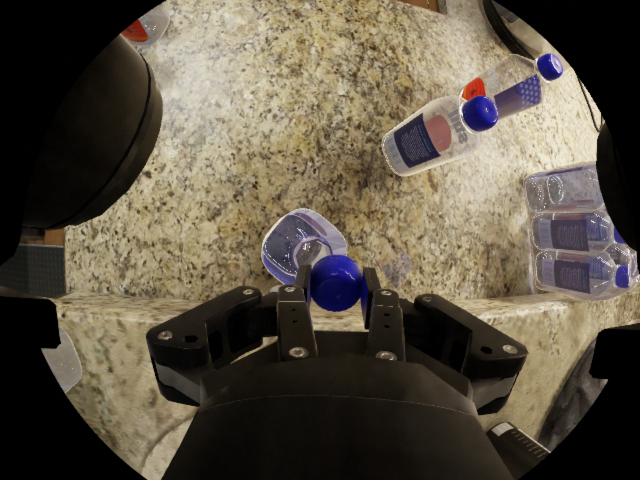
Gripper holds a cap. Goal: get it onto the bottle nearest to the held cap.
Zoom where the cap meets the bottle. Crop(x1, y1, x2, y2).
crop(290, 200, 410, 320)
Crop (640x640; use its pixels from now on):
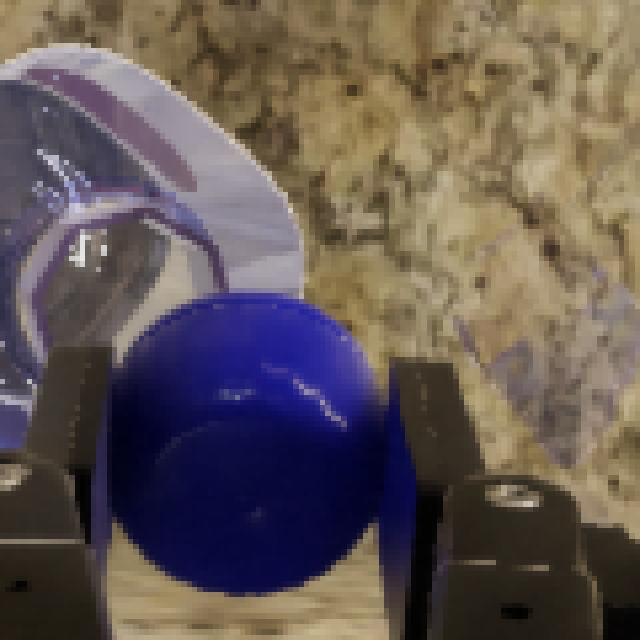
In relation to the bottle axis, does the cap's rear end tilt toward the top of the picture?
no
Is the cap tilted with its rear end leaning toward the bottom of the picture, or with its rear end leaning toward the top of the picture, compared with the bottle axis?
down
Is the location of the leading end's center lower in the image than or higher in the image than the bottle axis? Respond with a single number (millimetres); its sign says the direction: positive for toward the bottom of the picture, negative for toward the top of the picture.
+9.1
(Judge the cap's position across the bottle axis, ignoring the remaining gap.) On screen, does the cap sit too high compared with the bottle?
No
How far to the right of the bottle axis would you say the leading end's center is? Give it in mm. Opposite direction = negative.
+9.7
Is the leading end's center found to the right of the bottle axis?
yes
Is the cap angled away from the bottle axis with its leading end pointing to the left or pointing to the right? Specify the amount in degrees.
right, 11 deg
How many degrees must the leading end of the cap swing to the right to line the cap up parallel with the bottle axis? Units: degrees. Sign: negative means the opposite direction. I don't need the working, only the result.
-11
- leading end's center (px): (244, 402)
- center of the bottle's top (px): (133, 309)
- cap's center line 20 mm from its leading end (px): (245, 501)
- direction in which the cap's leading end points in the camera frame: [0.04, -0.43, 0.90]
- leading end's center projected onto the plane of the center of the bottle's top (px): (208, 379)
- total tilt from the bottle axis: 26 deg
